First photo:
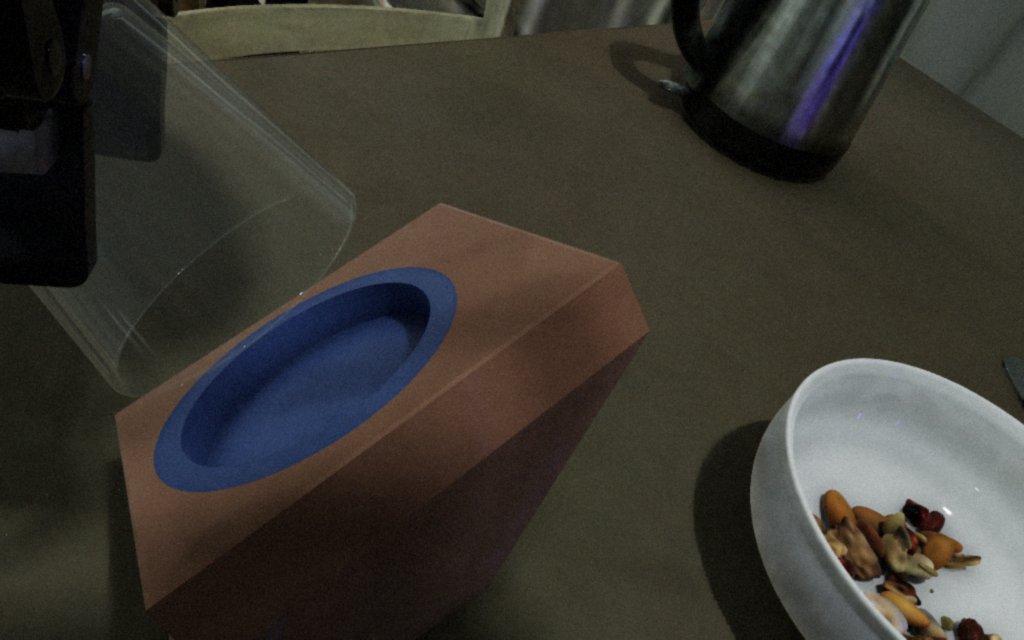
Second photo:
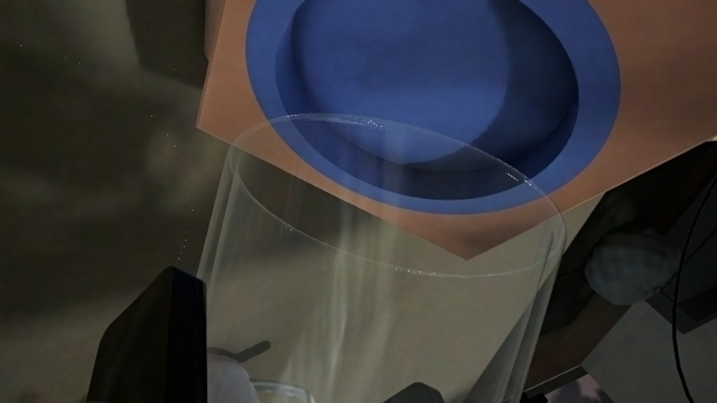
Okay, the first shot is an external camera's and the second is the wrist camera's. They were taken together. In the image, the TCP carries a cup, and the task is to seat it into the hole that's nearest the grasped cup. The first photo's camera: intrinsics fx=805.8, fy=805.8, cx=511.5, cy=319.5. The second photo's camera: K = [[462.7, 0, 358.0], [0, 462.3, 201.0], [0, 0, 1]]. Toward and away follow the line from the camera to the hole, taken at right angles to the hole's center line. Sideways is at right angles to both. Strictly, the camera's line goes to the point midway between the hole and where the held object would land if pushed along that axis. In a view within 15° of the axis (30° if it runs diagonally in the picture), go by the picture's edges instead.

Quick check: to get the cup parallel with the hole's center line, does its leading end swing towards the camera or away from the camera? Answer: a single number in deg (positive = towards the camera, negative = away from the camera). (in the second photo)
-8
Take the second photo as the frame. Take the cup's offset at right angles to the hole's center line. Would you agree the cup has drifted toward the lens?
No
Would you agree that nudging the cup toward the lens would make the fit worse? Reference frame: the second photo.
No
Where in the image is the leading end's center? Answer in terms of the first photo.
(234, 283)
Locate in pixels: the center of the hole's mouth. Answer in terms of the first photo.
(305, 364)
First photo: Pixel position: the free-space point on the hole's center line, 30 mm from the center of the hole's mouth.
(244, 276)
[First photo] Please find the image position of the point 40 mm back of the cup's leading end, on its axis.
(118, 158)
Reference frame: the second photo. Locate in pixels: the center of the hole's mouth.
(415, 111)
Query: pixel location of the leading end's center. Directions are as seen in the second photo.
(387, 215)
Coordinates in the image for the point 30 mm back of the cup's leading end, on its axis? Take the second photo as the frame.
(352, 345)
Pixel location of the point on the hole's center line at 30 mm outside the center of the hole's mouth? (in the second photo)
(387, 204)
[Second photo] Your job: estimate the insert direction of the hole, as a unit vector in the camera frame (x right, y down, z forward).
[0.27, -0.80, 0.53]
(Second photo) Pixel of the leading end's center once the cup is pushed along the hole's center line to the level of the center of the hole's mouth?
(414, 121)
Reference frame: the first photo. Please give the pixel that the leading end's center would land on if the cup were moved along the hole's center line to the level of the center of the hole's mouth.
(297, 373)
